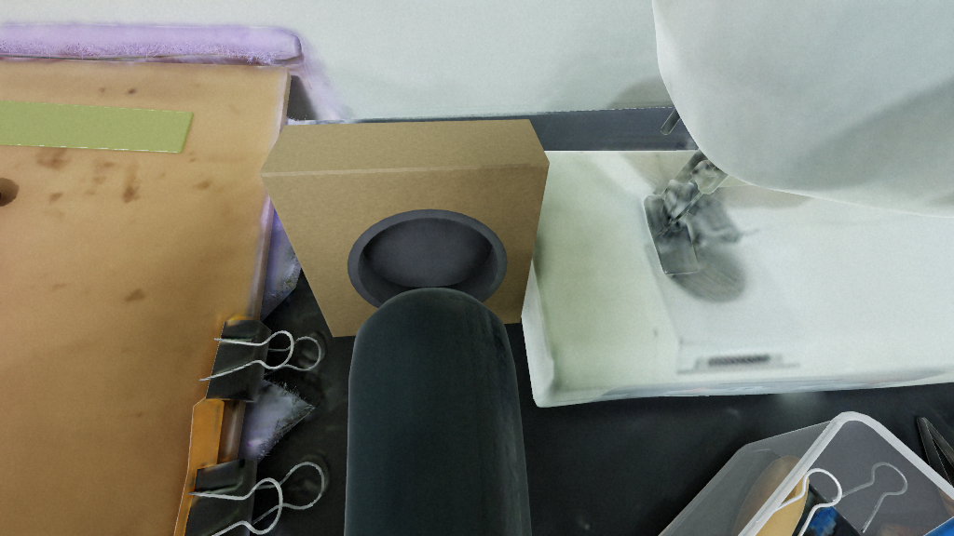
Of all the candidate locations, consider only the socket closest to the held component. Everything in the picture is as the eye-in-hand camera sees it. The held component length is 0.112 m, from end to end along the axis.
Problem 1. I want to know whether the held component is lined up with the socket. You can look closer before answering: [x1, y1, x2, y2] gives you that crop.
[210, 96, 650, 536]
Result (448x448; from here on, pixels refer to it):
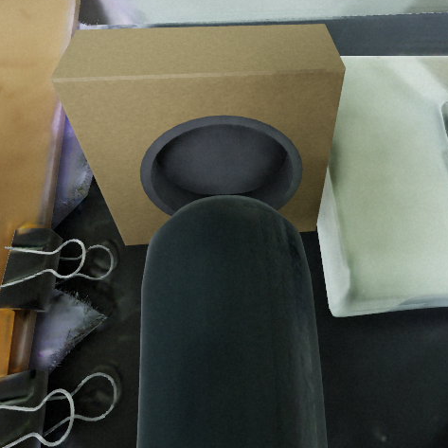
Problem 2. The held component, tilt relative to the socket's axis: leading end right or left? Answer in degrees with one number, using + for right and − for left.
1
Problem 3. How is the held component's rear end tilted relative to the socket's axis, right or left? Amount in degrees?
Left, 1°
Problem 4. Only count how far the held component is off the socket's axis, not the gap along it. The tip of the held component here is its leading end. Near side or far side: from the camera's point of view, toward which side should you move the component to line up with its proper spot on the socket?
Near side
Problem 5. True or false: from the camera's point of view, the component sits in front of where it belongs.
False
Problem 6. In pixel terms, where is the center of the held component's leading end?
[226, 230]
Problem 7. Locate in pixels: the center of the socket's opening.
[223, 179]
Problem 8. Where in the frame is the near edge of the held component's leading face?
[224, 191]
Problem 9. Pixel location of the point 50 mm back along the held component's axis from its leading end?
[229, 386]
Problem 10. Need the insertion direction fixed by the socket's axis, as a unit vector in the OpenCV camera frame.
[-0.11, -0.72, 0.69]
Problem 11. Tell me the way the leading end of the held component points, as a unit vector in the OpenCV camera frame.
[-0.10, -0.72, 0.69]
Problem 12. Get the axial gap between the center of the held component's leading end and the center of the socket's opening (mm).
19 mm
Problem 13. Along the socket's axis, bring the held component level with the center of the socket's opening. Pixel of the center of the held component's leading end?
[224, 190]
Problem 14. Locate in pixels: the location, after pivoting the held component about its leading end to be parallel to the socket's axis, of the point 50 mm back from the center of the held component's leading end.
[231, 386]
